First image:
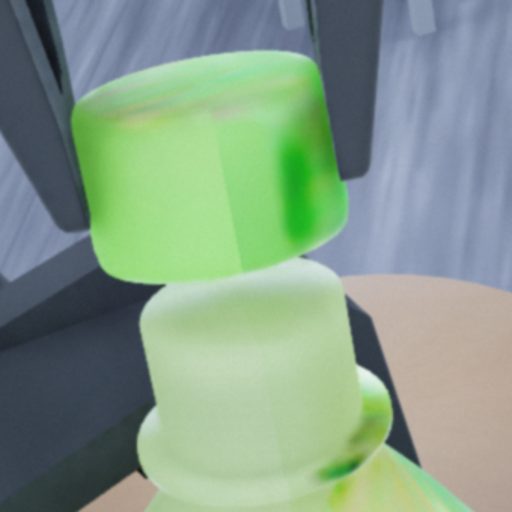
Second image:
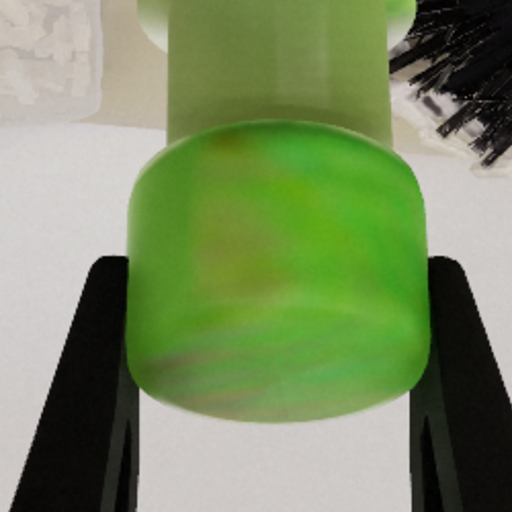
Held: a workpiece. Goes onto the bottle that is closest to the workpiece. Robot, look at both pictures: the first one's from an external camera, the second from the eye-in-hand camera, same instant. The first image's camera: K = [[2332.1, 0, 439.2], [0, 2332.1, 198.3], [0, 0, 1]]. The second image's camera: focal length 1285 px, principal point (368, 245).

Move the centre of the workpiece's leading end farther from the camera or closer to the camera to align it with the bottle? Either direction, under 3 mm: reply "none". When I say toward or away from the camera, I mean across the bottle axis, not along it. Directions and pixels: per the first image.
closer
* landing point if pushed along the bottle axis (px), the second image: (276, 138)
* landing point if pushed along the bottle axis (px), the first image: (235, 290)
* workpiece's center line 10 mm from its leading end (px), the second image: (278, 289)
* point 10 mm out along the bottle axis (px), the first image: (226, 230)
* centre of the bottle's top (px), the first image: (241, 304)
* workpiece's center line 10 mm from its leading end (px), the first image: (208, 156)
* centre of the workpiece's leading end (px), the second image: (277, 202)

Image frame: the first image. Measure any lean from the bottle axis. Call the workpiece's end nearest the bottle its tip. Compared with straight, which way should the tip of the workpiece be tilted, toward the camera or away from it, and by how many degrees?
Away from the camera, 9.8°
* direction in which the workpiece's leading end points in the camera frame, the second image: [-0.04, -0.87, 0.49]
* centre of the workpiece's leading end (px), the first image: (224, 237)
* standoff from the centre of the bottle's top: 7.3 mm
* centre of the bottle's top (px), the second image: (280, 152)

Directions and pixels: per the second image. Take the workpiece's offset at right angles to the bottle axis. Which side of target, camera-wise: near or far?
Near.
